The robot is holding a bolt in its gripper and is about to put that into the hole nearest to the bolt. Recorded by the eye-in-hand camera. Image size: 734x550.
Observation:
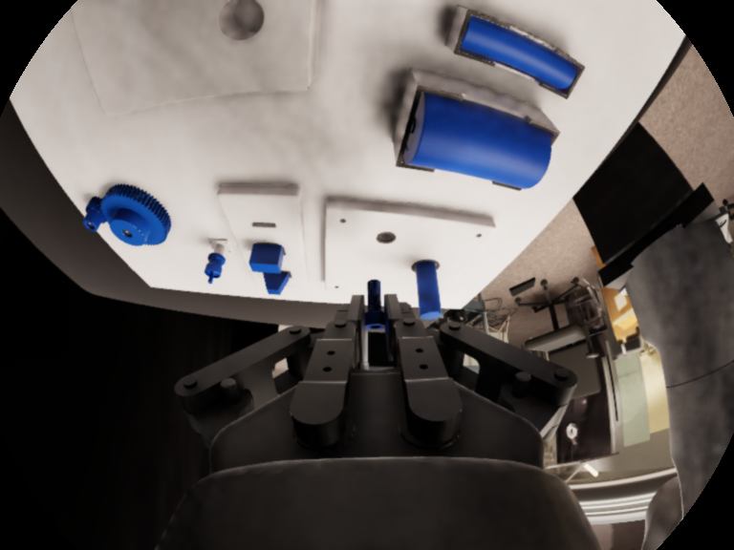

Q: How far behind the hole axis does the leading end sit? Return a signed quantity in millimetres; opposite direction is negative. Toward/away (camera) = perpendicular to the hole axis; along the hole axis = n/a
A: 4.6

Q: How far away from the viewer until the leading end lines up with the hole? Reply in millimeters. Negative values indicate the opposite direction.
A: -4.6

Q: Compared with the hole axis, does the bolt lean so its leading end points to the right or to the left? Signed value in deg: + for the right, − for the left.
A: -1

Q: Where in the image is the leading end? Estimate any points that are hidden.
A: (373, 282)

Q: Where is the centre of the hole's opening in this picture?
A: (386, 238)

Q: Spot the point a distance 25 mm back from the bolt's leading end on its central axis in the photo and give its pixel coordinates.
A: (374, 321)

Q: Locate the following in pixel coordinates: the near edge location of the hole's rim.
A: (386, 233)

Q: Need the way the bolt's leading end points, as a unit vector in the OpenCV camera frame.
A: [-0.01, -0.90, 0.44]

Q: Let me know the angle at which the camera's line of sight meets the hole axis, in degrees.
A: 54°

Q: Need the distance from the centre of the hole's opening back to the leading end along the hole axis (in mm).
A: 29.5 mm

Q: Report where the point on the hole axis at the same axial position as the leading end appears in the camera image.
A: (387, 278)

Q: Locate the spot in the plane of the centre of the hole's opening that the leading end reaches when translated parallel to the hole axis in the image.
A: (373, 242)
